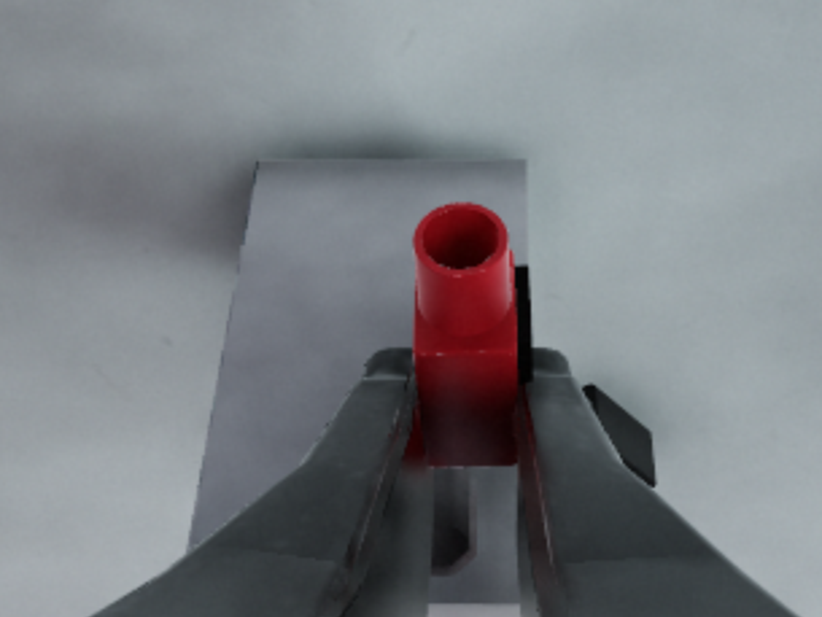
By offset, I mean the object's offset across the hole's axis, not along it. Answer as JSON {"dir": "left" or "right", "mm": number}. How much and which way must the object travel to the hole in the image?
{"dir": "left", "mm": 8}
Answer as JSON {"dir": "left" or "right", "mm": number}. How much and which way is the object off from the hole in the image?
{"dir": "right", "mm": 8}
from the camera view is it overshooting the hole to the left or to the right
to the right
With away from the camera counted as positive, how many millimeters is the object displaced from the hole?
2 mm
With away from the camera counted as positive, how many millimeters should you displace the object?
-2 mm
